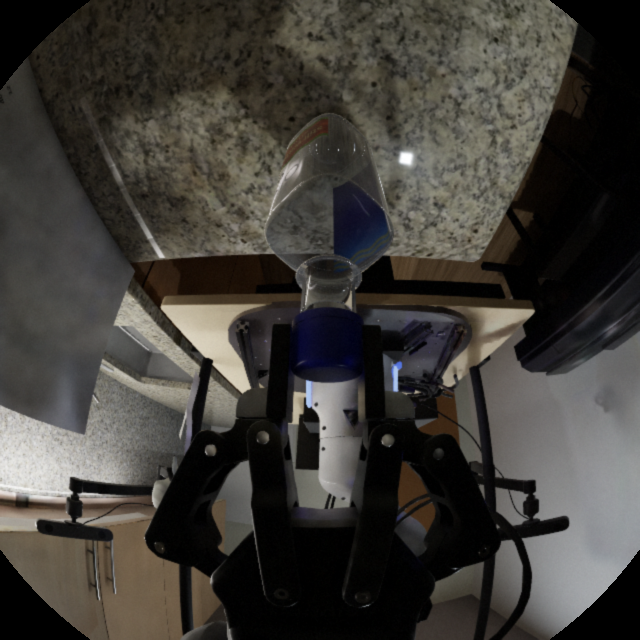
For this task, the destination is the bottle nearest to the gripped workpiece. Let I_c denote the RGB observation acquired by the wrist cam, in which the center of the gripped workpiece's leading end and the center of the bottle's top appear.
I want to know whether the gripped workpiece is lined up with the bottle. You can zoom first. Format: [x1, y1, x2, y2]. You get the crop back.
[240, 260, 390, 410]
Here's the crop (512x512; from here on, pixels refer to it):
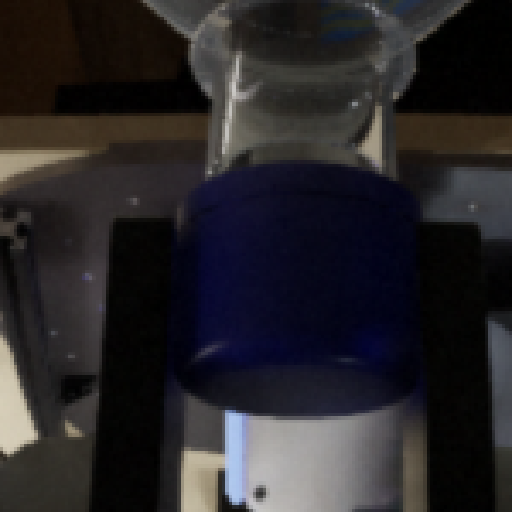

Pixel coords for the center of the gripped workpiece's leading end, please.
(300, 220)

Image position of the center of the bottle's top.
(301, 187)

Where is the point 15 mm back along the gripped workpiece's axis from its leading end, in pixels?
(300, 335)

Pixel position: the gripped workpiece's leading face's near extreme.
(301, 159)

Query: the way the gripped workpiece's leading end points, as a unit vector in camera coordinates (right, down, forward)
[0.02, -0.89, 0.46]

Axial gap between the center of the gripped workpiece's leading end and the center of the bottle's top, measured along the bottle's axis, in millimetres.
7 mm

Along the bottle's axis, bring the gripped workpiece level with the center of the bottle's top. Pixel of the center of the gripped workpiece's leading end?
(301, 174)

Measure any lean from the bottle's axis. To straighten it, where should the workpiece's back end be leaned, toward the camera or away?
It should be leaned toward the camera.

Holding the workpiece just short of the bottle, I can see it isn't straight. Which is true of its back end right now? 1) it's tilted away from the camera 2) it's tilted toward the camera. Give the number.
1

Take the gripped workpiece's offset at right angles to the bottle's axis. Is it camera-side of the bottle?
Yes.

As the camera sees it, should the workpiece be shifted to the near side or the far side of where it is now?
the far side

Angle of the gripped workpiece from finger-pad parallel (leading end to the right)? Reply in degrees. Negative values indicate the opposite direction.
0

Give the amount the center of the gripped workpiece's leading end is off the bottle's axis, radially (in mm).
3 mm
